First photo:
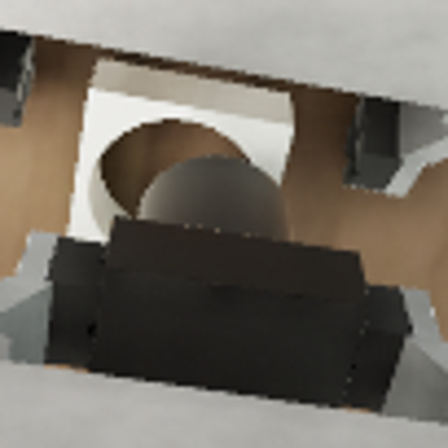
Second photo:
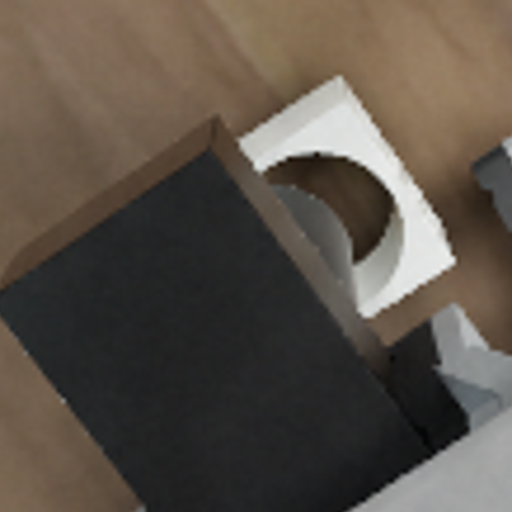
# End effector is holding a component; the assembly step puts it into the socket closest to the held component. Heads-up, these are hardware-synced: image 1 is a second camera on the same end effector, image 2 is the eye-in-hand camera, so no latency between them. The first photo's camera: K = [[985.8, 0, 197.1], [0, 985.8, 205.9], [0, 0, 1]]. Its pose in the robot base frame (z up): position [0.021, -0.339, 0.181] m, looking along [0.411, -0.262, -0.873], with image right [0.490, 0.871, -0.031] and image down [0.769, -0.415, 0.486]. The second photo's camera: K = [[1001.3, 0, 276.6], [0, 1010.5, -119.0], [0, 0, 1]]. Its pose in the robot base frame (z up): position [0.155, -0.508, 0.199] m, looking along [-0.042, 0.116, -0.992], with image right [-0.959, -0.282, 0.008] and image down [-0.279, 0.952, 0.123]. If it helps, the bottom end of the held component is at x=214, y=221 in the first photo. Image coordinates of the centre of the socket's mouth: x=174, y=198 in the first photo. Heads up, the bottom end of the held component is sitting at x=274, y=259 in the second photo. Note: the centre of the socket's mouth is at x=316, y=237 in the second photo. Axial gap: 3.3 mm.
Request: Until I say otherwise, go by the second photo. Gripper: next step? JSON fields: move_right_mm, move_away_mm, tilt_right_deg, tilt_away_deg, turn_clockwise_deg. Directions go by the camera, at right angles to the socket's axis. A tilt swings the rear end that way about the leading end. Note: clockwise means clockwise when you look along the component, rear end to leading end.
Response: {"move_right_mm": 10.1, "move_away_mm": -3.1, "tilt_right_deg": 1, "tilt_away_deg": 1, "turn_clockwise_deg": 0}
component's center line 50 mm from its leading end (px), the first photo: x=211, y=355
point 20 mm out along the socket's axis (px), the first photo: x=169, y=241
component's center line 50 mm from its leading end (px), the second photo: x=271, y=392
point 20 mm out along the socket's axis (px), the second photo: x=321, y=281
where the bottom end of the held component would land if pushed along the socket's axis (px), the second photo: x=274, y=251
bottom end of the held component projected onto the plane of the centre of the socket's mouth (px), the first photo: x=215, y=214
